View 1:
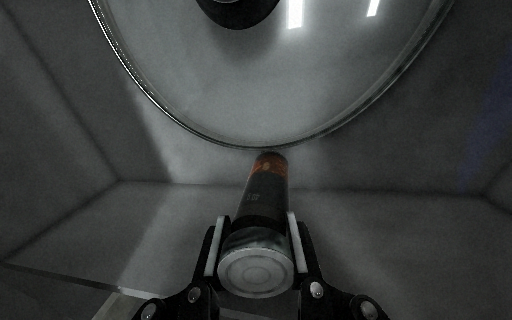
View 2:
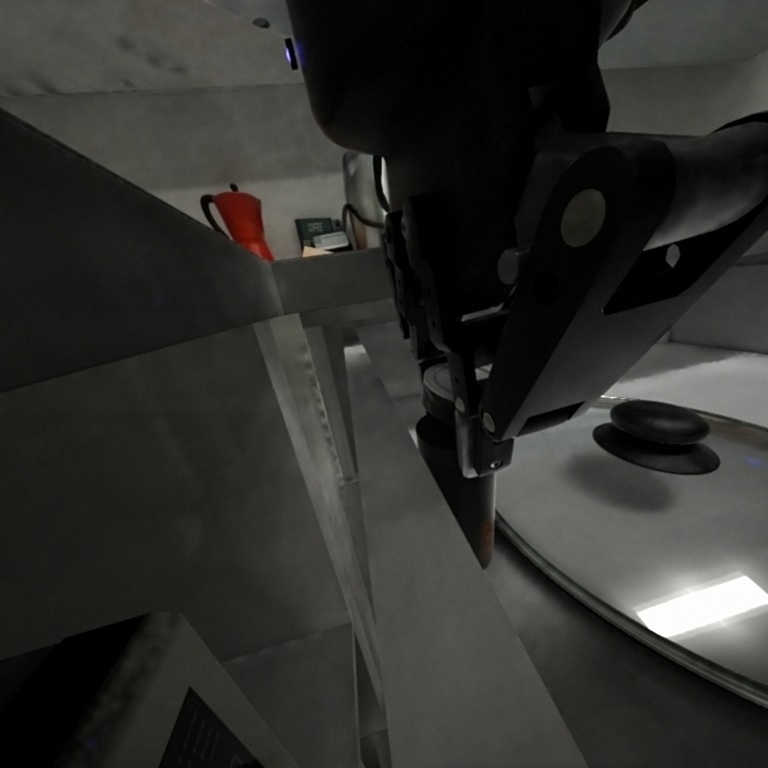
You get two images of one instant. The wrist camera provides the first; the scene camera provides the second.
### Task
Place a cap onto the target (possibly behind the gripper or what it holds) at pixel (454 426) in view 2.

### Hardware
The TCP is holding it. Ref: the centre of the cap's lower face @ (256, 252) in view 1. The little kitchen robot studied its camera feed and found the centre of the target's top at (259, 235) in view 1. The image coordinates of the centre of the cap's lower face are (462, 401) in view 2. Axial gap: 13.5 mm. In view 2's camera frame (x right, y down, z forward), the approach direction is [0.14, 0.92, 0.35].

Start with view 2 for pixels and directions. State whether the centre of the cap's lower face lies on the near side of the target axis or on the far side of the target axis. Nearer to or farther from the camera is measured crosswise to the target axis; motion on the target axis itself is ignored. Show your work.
View 2: leading end at (462, 401), target at (454, 426)
View 1: leading end at (256, 252), target at (259, 235)
Let g be the gap along the axis, d the offset away from view 2's camera, and s the offset to the right in view 2
s ≈ 4.2 mm
In view 2 it looks 12.0 mm out along the axis: 0.85 g + 0.53 d - 0.01 s = 12.0
In view 1 it looks -0.1 mm across the axis (right is positive): -0.97 d + 0.26 s = -0.1
Solving: g = 13.4 mm, d = 1.2 mm
Answer: far side
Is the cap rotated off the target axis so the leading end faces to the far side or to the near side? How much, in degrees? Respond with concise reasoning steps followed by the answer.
Leading end at (462, 401)
10 mm back along its center line: (465, 384)
If it were straight, that would be at (461, 383)
The difference has a component of 0.9 px to the near side
At about 0.8 px/mm, that's 0.9 / 0.8 = 1.1 mm
Its tail end leans asin(1.1 / 10) = 6° that way, so its leading end points to the far side
Answer: 6 deg to the far side
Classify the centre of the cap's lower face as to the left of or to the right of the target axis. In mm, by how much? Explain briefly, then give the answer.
Leading end at (462, 401), target at (454, 426)
Gap along the axis ≈ 13.5 mm
Pushed straight on, it lands at (463, 425)
Its miss has a component of 8.4 px right
Scale that way ≈ 2.02 px/mm
Offset = 8.4 / 2.02 = 4.2 mm
Answer: 4.2 mm right
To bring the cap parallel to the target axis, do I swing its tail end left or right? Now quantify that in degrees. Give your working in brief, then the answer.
Leading end at (462, 401)
10 mm back along its center line: (465, 384)
If it were straight, that would be at (461, 383)
The difference has a component of 3.8 px right
At about 2.2 px/mm, that's 3.8 / 2.2 = 1.7 mm
Its tail end leans asin(1.7 / 10) = 10° that way, so its leading end points left
Answer: 10 deg left
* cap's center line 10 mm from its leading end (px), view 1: (256, 270)
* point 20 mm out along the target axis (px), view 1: (253, 268)
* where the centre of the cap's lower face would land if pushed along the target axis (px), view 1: (260, 231)
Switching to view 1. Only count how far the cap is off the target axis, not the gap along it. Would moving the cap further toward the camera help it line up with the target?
No
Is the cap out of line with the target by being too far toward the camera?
Yes
